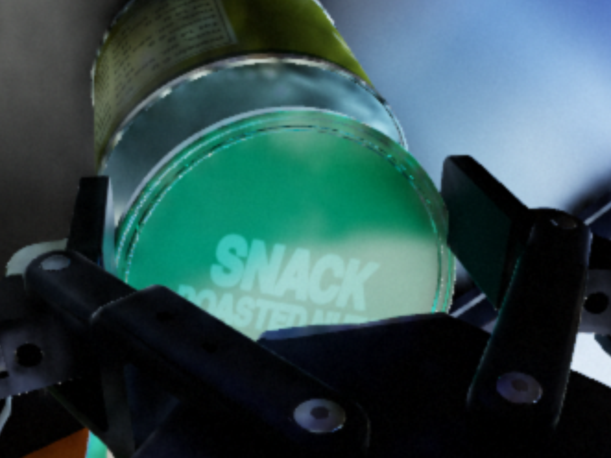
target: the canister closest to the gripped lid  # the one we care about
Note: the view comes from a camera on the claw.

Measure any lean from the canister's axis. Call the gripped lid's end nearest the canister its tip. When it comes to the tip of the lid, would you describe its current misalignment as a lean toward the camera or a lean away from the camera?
Away
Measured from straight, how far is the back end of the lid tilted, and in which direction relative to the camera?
24°, toward the camera
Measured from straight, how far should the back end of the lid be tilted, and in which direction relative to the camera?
24°, away from the camera
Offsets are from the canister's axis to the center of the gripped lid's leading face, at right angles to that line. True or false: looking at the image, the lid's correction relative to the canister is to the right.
False
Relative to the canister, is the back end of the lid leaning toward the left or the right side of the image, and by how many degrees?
Toward the right side, 7 degrees
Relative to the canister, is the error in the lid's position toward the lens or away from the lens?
Away from the lens
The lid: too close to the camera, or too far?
Too far
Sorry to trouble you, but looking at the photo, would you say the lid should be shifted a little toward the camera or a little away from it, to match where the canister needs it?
toward
